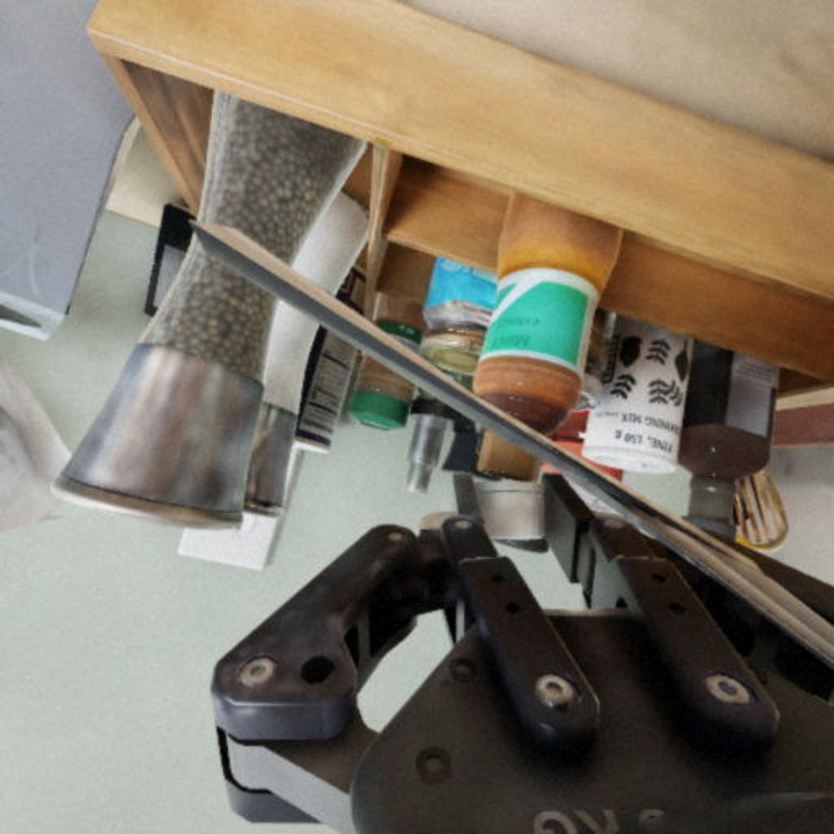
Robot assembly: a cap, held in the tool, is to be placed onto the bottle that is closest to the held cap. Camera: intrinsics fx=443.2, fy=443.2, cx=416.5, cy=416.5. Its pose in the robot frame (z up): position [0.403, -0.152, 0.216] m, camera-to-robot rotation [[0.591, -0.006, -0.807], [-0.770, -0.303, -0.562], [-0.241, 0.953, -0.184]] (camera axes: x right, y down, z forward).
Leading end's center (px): [503, 484]
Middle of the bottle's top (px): [506, 476]
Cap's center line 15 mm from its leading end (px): [504, 525]
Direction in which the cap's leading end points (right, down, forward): [0.01, -0.97, 0.22]
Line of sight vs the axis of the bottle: 84°
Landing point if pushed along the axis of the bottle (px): [506, 472]
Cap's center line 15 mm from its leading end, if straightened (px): [495, 524]
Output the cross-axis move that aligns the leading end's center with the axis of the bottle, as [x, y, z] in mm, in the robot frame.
[-8.4, -10.0, 0.0]
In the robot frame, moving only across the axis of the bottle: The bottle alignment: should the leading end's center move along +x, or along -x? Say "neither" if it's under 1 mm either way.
-x
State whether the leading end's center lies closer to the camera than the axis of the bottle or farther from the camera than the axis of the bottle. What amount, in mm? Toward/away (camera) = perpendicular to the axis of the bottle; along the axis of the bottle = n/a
Unclear from this view: somewhere between 17.0 mm closer and 10.0 mm farther. A closer look or another angle would help.
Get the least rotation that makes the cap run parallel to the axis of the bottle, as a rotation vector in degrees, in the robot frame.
[-9, -10, 0]
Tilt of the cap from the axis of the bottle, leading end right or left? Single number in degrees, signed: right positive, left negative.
-13
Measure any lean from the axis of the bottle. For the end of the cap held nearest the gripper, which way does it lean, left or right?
right
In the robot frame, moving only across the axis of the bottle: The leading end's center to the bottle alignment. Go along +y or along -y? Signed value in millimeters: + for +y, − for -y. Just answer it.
-10.0
